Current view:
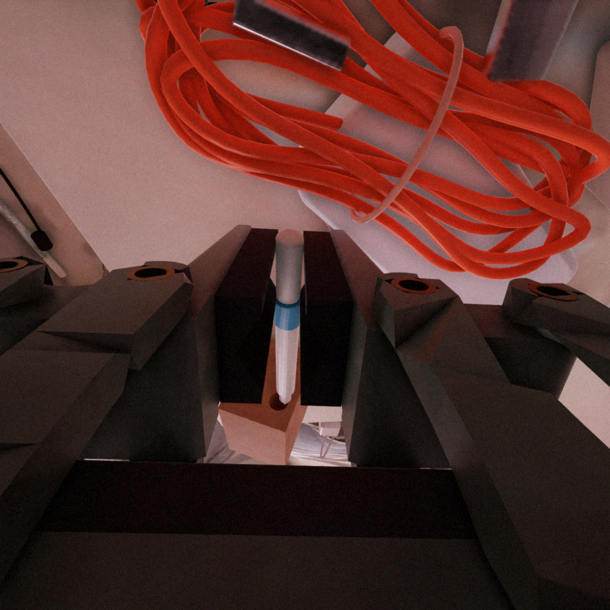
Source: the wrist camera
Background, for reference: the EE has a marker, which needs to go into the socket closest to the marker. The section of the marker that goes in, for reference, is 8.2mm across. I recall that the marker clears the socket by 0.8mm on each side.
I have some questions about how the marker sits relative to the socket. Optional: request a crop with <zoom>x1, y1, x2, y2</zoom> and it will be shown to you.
<zoom>230, 370, 330, 470</zoom>
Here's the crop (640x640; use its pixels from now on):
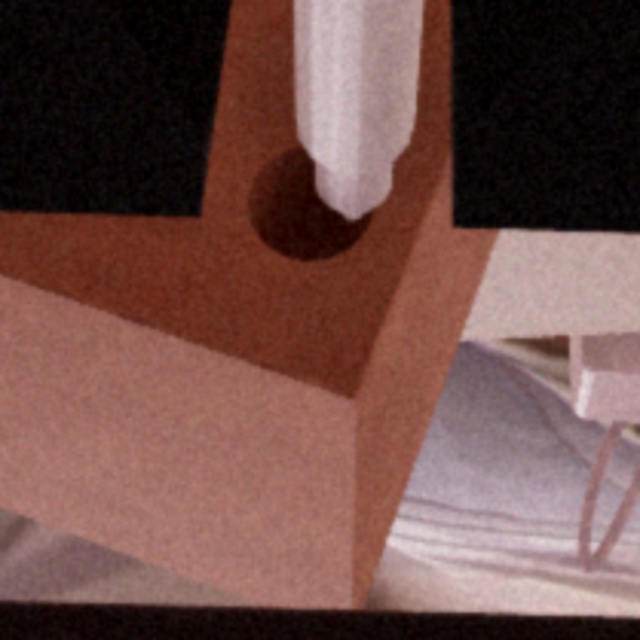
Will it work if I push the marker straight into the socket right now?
No. Swing the marker's back end 3° away from the viewer, pivoting on its leading end. Move the marker 0.0032 m to the left and 0.0041 m away from the viewer. Then guide it straight in.
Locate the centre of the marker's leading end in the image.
(352, 213)
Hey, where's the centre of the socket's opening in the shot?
(311, 202)
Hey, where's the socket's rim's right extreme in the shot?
(374, 201)
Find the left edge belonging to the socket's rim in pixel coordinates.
(247, 203)
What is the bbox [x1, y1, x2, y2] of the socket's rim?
[248, 146, 373, 260]
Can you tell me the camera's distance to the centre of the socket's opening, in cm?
18.3 cm
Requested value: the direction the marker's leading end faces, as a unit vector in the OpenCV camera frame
[-0.06, 0.63, 0.77]
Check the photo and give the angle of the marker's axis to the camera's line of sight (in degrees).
24°
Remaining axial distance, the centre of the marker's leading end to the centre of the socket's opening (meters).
0.0060 m
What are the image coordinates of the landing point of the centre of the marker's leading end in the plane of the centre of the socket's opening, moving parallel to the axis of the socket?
(352, 250)
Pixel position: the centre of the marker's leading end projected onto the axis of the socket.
(310, 164)
